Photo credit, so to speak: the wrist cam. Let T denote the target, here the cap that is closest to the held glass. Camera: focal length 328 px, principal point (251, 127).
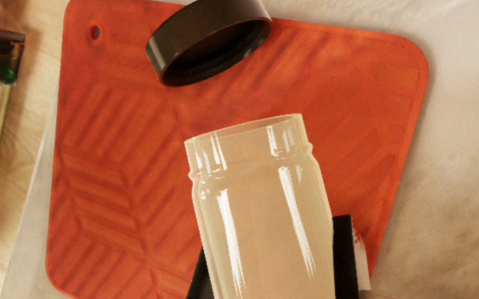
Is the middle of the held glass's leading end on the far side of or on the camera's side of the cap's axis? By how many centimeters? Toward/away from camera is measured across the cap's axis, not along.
0.32 cm to the camera's side
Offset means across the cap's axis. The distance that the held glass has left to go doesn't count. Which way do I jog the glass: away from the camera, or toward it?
away
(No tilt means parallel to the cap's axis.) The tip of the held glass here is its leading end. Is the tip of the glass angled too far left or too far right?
Too far right
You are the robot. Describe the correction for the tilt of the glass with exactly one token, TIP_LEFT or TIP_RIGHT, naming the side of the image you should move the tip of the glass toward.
TIP_LEFT
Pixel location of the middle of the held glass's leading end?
(243, 128)
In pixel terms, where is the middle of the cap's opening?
(218, 56)
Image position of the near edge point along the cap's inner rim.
(208, 35)
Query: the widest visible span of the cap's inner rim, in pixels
121
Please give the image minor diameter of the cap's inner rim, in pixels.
38
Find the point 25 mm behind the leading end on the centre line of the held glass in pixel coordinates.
(258, 193)
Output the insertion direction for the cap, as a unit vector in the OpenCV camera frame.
[-0.47, -0.88, 0.07]
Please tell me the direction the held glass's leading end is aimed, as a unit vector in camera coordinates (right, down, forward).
[-0.23, -0.97, 0.07]
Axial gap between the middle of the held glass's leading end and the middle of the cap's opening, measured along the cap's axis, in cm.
3.03 cm
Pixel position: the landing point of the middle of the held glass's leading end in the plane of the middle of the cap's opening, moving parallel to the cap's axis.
(206, 59)
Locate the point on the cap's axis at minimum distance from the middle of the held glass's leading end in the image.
(254, 123)
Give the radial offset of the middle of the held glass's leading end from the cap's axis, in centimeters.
0.56
